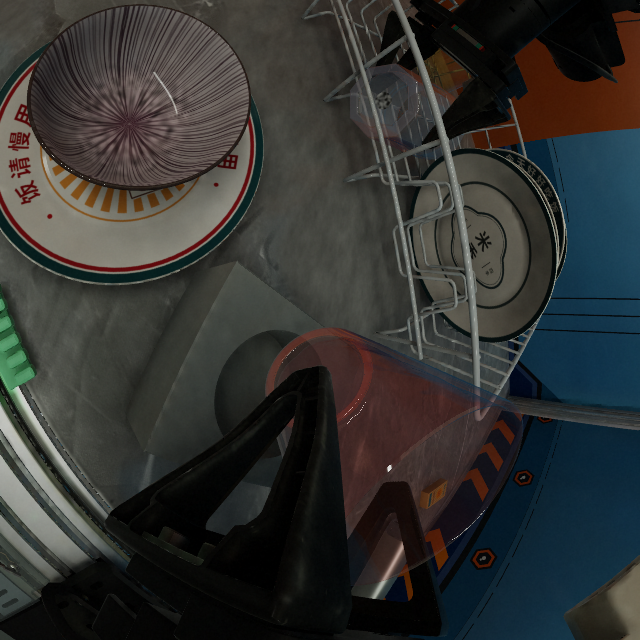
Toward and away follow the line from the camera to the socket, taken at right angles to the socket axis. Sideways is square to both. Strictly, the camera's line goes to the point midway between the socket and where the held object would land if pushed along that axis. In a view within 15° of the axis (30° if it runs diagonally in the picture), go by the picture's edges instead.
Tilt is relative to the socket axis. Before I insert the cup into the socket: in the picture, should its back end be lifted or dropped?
Lifted

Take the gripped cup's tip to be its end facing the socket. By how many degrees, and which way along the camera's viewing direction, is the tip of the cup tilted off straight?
11° away from the camera

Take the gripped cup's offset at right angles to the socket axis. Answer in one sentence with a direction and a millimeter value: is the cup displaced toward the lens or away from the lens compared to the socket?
It is displaced 15 mm away from the lens.

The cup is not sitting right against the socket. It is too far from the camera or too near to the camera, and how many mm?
Too far from the camera, by 15 mm.

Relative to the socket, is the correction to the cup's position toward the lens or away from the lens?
Toward the lens

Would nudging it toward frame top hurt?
Yes

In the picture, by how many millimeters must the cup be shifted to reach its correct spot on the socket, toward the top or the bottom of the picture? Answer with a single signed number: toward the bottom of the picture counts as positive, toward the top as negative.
+15 mm

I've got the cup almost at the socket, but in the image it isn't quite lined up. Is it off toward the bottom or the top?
top
